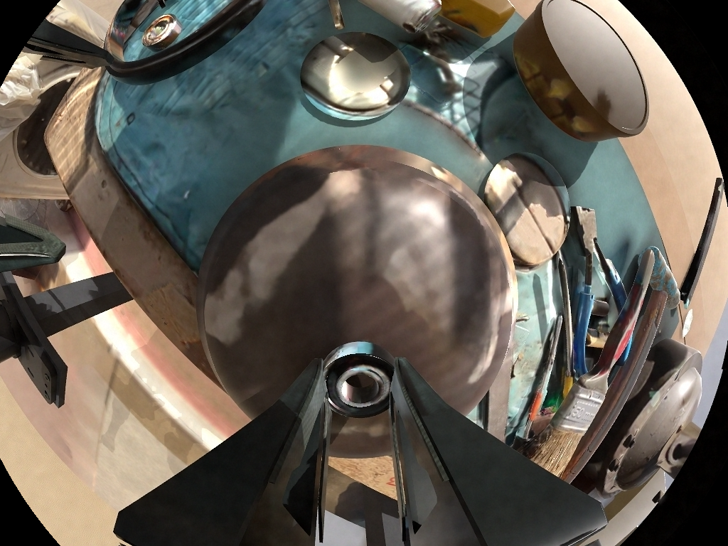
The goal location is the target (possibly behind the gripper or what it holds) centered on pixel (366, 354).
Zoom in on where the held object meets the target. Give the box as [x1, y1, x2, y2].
[150, 186, 510, 546]
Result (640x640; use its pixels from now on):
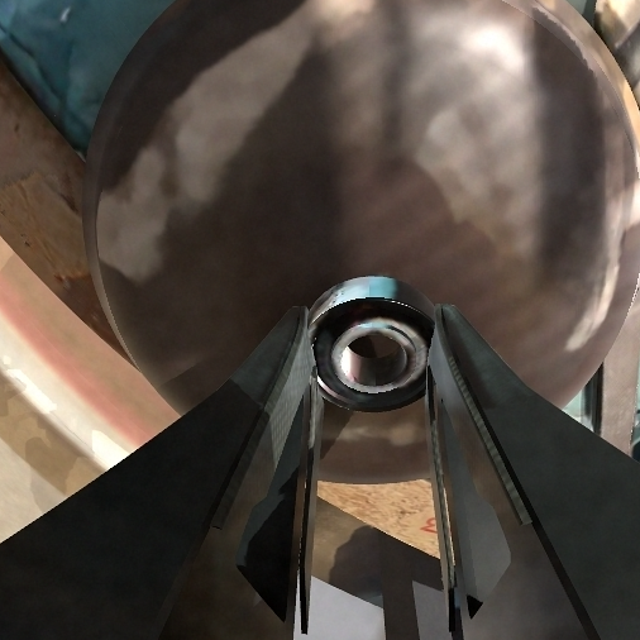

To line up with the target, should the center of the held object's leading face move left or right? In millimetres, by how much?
Right, 3.4 mm

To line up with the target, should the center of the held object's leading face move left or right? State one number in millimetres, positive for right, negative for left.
+3.4

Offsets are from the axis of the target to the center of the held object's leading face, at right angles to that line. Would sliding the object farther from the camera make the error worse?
No

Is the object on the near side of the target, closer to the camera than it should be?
Yes

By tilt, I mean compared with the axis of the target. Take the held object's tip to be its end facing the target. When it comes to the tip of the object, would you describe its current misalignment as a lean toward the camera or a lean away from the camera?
Toward
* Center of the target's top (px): (384, 299)
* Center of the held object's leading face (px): (373, 334)
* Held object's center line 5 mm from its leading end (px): (373, 349)
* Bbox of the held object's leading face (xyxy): [304, 275, 440, 386]
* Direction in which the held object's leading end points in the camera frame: [-0.03, -0.23, 0.97]

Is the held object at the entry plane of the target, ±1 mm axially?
No
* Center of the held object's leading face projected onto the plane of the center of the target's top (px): (370, 296)
